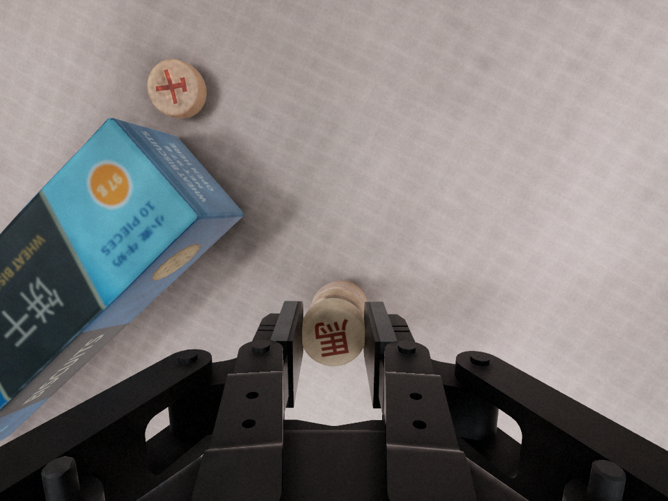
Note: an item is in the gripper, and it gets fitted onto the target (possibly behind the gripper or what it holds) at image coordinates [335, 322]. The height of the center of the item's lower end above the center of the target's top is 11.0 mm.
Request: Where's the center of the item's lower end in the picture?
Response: x=333, y=326
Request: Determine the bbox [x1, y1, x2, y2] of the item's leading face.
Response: [302, 297, 364, 354]
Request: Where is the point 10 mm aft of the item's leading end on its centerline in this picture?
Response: x=333, y=337
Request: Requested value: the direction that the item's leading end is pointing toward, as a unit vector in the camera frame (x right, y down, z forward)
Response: [0.00, -0.24, 0.97]
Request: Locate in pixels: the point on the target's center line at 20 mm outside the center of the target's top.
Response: x=330, y=340
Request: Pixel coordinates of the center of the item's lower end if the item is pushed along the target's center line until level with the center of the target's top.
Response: x=336, y=316
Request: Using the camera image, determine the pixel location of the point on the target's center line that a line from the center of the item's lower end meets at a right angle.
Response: x=332, y=331
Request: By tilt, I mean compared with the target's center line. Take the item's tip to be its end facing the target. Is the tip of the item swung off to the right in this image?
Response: No.
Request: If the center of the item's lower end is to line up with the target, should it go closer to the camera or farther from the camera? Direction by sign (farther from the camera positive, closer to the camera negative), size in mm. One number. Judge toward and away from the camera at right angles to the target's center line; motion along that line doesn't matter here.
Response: 2.3
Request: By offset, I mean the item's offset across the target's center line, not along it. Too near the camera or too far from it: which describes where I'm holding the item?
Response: Too near the camera.
